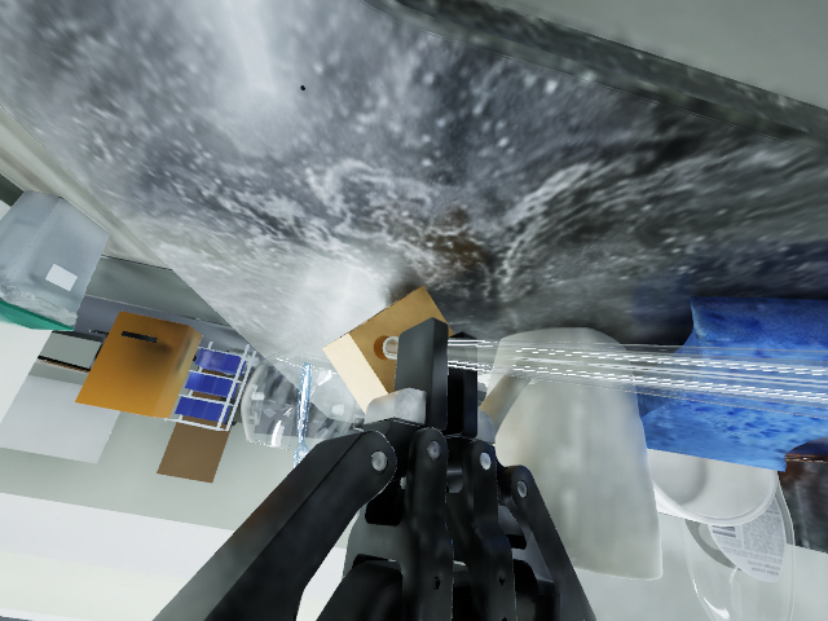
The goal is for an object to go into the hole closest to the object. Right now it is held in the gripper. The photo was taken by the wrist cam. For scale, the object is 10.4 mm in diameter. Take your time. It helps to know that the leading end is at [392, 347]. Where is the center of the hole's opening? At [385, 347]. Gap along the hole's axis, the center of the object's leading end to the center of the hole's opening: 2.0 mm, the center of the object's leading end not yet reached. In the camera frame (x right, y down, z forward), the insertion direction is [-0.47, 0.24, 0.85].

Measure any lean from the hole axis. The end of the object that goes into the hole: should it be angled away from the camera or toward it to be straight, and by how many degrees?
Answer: Away from the camera, 2°
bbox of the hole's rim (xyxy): [373, 335, 396, 360]
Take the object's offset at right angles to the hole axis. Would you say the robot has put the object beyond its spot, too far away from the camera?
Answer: Yes
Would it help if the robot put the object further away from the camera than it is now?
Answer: No
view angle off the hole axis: 25 degrees
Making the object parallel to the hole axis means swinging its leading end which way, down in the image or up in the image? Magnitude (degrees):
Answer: 12 degrees down
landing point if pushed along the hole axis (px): [390, 348]
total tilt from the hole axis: 13 degrees
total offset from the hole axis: 2.6 mm
